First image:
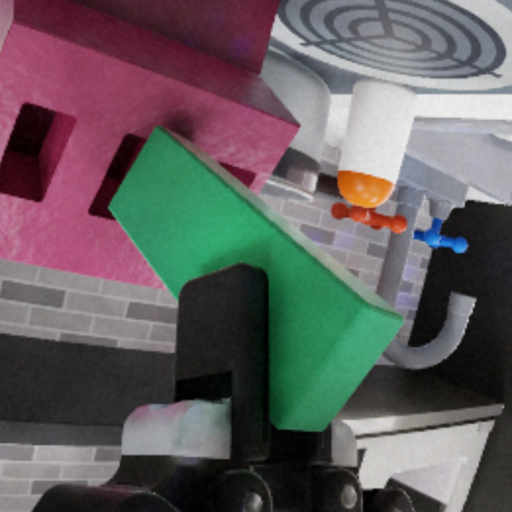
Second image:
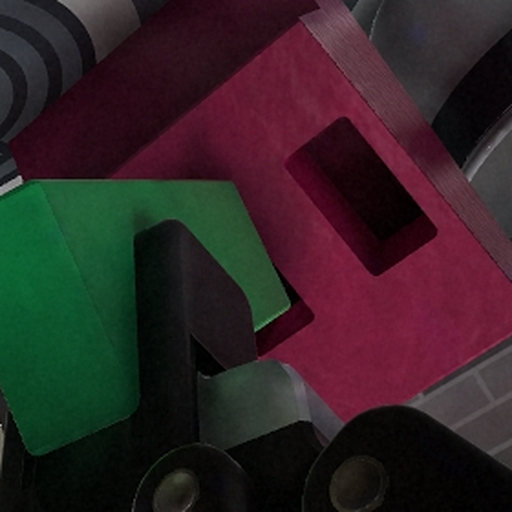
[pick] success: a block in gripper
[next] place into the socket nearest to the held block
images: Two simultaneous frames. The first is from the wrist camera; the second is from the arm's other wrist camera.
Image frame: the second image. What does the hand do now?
Tilt the block's tail end 3° to the right and 13° toward the bottom of the picture, pivoting on its leading end. Twist it 11° anticlockwise, as seen from its tail end. Shift the block 1.6 mm to the right and 6.7 mm toward the bottom of the picture. Then push it straight in.

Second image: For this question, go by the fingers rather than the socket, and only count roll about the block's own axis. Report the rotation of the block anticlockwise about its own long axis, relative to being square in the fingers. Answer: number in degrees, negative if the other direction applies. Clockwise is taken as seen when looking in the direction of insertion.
-1
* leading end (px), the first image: [150, 174]
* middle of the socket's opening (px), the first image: [129, 181]
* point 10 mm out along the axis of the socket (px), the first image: [136, 201]
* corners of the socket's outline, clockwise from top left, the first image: [125, 132], [175, 147], [133, 225], [86, 214]
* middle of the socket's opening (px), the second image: [242, 282]
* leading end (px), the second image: [231, 256]
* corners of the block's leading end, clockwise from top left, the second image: [171, 209], [232, 177], [294, 306], [229, 336]
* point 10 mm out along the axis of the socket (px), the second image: [232, 299]
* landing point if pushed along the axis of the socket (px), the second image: [235, 251]
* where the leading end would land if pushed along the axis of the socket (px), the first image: [147, 167]

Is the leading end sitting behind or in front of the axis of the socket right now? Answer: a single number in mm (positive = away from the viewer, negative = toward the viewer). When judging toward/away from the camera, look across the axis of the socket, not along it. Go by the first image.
-2.6
